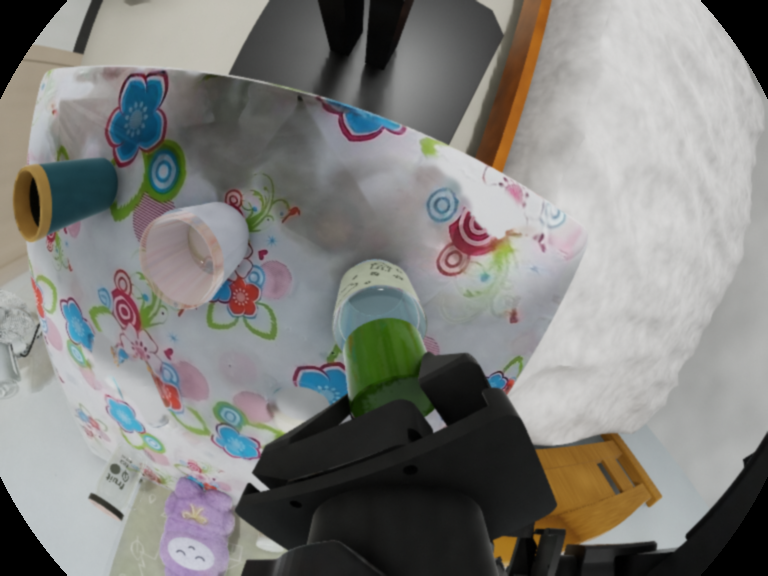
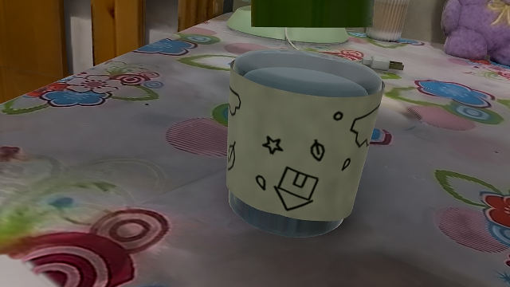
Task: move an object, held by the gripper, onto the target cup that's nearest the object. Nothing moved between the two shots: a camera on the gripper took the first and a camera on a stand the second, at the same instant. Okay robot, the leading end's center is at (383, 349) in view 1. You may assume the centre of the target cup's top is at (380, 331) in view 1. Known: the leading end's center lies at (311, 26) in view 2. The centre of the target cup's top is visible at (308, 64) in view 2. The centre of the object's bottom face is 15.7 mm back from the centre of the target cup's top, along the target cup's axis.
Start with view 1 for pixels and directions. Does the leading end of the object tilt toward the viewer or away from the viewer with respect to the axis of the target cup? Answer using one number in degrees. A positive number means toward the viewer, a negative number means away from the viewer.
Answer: 9.9

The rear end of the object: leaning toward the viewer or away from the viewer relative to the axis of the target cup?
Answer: Away

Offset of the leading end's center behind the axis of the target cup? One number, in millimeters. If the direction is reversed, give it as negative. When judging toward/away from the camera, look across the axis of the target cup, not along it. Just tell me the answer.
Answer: 3.7

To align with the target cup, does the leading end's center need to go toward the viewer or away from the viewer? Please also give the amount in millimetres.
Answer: Toward, 3.7 mm

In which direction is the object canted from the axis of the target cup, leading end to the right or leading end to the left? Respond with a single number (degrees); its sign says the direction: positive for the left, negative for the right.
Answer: 4.3

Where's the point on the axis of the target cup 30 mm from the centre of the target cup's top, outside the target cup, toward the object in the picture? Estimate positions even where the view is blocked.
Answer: (384, 357)

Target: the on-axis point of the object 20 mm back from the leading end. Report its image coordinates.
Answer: (388, 371)

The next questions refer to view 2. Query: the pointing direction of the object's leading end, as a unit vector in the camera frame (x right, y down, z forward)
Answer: [0.00, 0.97, 0.26]

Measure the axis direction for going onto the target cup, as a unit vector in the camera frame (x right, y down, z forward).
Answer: [-0.11, 0.91, 0.40]

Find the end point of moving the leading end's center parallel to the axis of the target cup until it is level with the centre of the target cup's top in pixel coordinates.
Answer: (305, 62)

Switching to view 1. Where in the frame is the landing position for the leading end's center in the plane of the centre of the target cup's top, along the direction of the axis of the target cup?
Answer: (381, 336)

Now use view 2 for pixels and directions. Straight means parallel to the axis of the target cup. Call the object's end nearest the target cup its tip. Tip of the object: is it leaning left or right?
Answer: Right.

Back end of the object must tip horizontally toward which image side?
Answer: Right
